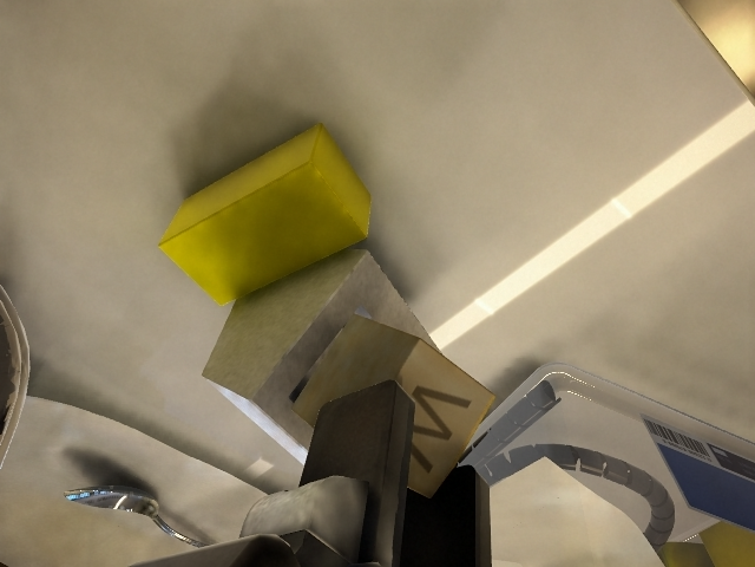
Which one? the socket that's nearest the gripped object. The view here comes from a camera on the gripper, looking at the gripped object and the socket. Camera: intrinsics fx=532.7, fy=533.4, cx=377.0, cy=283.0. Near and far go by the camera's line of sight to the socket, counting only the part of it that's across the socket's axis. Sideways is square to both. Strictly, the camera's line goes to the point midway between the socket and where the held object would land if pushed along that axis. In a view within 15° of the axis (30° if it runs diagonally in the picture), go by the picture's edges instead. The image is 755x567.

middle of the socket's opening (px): [358, 384]
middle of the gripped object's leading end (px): [361, 384]
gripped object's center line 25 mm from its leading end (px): [415, 419]
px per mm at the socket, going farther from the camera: 2.4
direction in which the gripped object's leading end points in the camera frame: [-0.53, -0.17, 0.83]
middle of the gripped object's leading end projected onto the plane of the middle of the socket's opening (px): [332, 374]
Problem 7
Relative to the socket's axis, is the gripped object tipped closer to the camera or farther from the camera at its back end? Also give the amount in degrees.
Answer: closer, 7°
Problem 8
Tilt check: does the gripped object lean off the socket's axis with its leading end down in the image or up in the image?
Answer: up
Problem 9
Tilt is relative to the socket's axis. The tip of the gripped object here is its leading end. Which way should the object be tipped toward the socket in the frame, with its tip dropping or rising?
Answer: dropping
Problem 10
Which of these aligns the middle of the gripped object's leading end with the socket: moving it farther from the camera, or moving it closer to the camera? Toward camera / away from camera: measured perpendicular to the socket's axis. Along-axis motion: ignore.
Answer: farther
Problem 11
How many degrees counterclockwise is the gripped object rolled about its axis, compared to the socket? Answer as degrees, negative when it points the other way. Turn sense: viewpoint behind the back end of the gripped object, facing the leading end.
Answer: +12
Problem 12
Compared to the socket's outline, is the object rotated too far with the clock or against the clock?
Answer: against
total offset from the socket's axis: 1.08 cm
